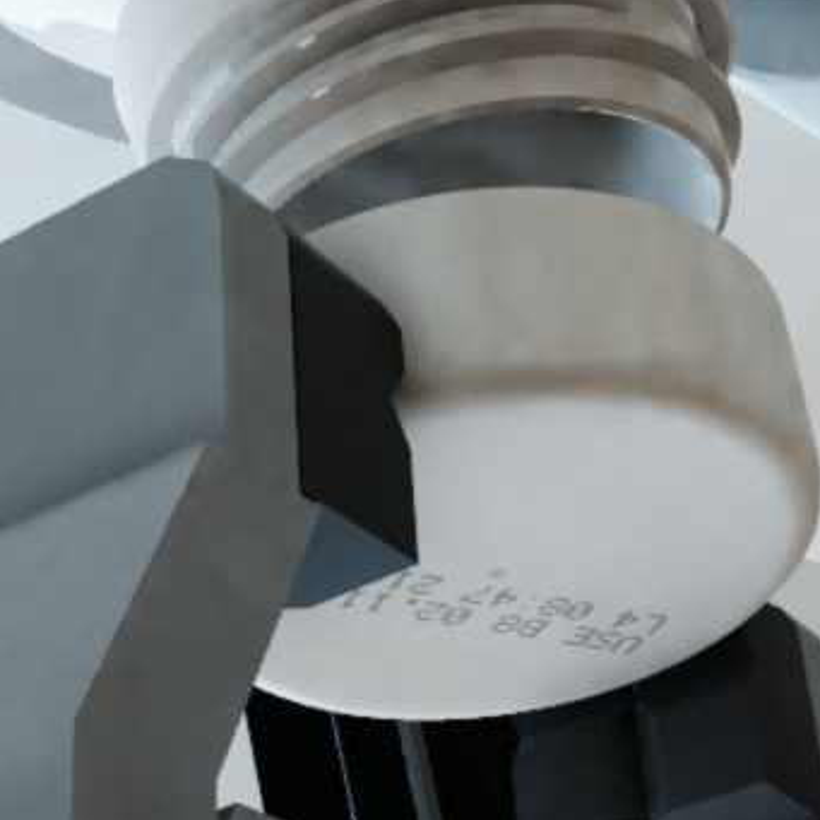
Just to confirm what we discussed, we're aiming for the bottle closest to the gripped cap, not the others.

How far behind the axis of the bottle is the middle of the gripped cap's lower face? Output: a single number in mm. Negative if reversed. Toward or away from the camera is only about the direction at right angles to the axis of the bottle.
+0.1
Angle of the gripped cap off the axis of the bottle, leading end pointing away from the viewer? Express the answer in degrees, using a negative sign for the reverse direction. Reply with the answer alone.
+8
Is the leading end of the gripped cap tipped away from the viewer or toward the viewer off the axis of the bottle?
Away
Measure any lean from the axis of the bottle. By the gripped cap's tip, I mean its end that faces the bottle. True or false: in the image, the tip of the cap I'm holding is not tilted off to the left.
True
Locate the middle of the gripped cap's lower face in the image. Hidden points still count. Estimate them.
(472, 392)
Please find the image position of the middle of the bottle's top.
(479, 259)
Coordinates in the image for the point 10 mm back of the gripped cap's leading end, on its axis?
(496, 531)
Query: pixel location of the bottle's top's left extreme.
(218, 325)
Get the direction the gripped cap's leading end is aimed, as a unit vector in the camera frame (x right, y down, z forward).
[-0.16, -0.82, 0.55]
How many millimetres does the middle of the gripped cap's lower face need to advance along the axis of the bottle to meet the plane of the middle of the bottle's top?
8.8 mm
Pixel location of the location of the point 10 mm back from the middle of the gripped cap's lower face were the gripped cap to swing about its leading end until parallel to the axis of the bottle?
(510, 539)
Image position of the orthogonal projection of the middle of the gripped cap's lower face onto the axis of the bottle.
(511, 381)
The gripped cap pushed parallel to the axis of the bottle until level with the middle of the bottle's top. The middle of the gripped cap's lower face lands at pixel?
(442, 269)
